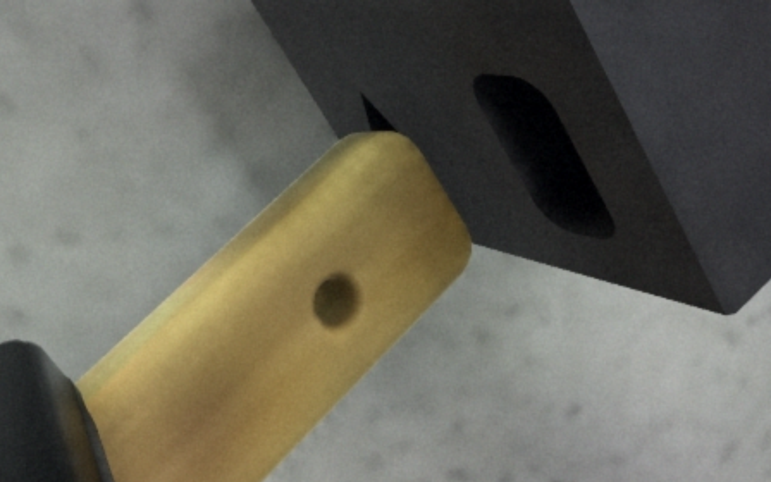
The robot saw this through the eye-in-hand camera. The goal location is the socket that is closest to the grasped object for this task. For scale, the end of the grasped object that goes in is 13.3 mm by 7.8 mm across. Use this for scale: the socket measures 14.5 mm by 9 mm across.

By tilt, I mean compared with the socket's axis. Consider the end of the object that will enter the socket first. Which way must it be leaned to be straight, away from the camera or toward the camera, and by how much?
Toward the camera, 7°
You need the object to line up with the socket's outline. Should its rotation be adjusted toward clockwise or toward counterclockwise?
It should be adjusted toward clockwise.
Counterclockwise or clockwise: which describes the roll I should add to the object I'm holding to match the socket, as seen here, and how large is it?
Clockwise, 2°.
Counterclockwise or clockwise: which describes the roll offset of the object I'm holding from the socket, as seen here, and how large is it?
Counterclockwise, 2°.
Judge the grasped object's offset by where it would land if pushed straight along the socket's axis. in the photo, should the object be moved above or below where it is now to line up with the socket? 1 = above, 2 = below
2
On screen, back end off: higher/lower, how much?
Lower, 3°
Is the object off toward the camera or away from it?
away
